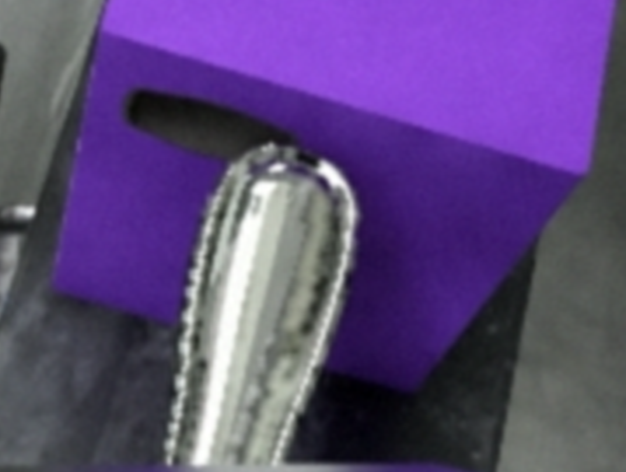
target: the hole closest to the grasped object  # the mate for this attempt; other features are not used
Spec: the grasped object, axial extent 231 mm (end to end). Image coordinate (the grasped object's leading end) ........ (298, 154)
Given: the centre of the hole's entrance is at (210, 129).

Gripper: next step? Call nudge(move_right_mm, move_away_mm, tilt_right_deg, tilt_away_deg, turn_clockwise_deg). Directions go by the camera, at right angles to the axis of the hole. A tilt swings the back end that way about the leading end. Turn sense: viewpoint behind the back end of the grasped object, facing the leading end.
nudge(-11.9, 2.0, 0, -8, 0)
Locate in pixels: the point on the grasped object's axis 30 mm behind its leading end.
(243, 368)
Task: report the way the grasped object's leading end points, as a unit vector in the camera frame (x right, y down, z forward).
[0.25, -0.94, 0.23]
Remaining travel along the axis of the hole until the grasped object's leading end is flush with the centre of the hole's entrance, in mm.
1.7 mm
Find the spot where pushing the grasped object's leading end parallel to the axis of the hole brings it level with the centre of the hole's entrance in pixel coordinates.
(301, 143)
